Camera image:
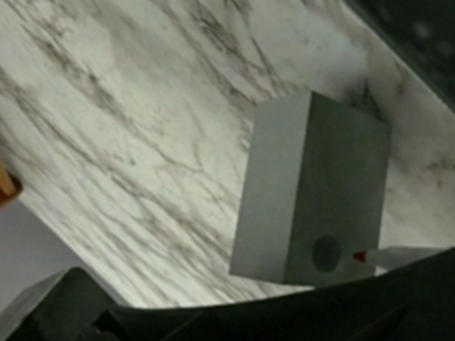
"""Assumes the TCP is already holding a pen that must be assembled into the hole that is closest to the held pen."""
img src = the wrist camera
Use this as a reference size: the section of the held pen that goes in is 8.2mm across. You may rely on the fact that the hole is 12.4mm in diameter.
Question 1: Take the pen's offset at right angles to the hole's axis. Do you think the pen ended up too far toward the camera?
No

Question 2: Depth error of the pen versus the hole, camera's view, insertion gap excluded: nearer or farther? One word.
farther

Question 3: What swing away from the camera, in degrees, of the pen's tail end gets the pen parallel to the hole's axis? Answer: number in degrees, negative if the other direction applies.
0

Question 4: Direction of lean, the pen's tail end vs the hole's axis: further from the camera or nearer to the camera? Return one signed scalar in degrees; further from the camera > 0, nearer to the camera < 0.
0

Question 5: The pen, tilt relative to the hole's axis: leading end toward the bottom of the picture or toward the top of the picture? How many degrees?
1° down

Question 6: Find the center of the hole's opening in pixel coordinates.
(326, 254)

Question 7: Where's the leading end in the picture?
(353, 256)

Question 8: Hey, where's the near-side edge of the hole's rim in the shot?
(312, 252)

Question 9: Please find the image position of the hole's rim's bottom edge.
(324, 273)

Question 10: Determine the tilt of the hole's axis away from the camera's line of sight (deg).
42

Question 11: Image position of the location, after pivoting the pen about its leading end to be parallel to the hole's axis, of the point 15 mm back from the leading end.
(388, 260)

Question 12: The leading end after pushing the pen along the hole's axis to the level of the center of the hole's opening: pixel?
(344, 255)
